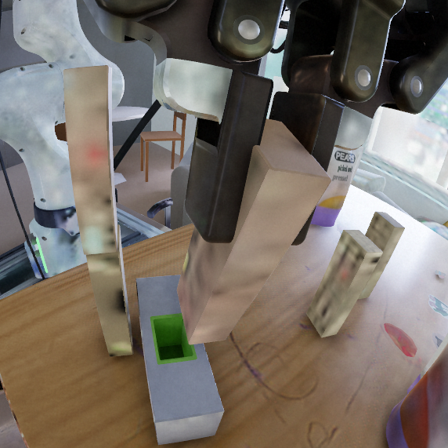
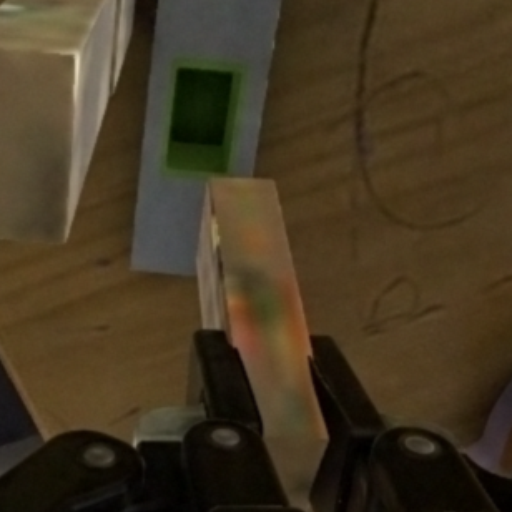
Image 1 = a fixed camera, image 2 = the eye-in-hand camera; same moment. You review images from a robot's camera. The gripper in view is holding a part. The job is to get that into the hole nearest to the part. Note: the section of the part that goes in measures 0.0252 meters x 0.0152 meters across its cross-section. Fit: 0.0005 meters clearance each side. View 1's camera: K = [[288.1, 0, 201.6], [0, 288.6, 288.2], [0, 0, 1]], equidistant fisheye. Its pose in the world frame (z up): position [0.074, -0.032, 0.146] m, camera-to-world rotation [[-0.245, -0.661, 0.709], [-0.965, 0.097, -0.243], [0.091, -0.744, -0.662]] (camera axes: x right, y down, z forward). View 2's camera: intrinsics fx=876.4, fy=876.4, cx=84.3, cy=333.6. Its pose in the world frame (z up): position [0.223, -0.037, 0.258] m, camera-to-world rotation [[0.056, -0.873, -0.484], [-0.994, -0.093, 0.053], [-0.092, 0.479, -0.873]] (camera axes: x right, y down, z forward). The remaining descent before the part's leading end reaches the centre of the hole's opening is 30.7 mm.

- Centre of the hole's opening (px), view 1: (172,336)
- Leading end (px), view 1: (200,314)
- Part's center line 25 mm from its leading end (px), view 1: (216,278)
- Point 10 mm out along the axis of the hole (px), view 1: (172,323)
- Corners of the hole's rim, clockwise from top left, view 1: (153,319), (183,316), (193,355), (159,360)
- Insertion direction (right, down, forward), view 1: [-0.09, 0.74, 0.66]
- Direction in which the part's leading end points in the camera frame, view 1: [-0.22, 0.54, 0.81]
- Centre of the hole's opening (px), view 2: (202,121)
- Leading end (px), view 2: (233,221)
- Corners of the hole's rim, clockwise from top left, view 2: (177,67), (242,72), (226,173), (165,168)
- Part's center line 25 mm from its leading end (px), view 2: (243,292)
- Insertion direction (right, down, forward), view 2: [0.09, -0.48, 0.87]
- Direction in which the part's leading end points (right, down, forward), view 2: [0.04, -0.70, 0.71]
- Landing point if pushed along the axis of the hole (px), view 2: (226,178)
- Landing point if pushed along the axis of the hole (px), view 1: (194,358)

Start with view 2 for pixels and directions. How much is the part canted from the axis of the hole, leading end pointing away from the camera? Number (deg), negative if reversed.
-16

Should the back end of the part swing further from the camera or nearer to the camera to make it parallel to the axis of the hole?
Nearer

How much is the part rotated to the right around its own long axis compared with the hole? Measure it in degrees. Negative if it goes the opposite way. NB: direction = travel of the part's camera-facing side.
-2

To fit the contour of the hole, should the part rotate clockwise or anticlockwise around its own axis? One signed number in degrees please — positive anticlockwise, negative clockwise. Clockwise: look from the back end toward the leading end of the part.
-2

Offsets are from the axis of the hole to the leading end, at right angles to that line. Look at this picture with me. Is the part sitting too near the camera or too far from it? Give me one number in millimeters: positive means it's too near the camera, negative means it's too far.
-16.1 mm

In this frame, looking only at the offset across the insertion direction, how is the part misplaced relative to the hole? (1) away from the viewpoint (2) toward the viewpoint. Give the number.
1

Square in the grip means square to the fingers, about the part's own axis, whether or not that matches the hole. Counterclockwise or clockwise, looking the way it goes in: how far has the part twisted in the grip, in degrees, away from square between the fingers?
counterclockwise, 2 degrees

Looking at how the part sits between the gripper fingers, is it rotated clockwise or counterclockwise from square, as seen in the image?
Counterclockwise

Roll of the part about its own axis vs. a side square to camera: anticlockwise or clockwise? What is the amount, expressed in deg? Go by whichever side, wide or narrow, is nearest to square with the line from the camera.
14° clockwise

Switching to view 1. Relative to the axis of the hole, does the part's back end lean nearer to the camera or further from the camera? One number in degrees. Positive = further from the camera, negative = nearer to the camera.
-14

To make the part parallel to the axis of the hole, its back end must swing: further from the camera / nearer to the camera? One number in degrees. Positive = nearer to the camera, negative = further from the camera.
-14
